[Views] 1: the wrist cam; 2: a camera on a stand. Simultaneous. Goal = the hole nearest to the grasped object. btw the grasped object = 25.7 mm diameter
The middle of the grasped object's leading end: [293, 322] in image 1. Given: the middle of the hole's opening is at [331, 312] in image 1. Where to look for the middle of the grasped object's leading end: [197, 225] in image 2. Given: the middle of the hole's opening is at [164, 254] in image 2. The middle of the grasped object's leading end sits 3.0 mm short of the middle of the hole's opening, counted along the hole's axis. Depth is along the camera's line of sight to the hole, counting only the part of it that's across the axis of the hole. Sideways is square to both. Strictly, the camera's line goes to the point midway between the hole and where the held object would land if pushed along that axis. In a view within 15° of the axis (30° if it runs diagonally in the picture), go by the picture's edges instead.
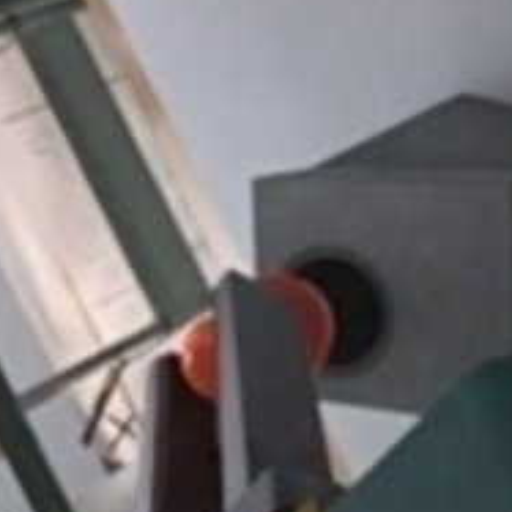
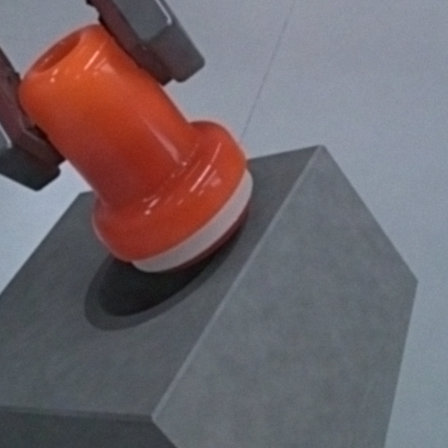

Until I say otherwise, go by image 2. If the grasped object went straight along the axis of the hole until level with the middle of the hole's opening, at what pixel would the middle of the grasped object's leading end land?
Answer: [208, 239]
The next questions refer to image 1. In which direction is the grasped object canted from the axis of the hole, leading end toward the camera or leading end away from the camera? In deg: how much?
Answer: 0 degrees
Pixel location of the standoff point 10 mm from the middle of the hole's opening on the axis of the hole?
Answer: [312, 322]
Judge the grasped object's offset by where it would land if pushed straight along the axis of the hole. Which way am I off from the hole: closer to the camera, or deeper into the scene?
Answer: Deeper into the scene.
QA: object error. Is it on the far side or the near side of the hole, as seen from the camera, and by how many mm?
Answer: Far side, 8.9 mm
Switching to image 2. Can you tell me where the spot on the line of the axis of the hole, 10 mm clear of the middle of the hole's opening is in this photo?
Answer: [128, 211]
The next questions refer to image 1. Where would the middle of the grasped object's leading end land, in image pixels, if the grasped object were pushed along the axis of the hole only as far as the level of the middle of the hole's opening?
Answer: [299, 319]
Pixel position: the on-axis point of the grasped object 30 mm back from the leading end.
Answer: [225, 356]
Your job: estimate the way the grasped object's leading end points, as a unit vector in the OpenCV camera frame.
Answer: [0.44, -0.06, 0.90]
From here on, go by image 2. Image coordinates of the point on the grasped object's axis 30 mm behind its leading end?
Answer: [80, 82]
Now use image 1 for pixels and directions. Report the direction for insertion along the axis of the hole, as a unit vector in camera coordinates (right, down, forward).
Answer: [0.44, -0.07, 0.90]
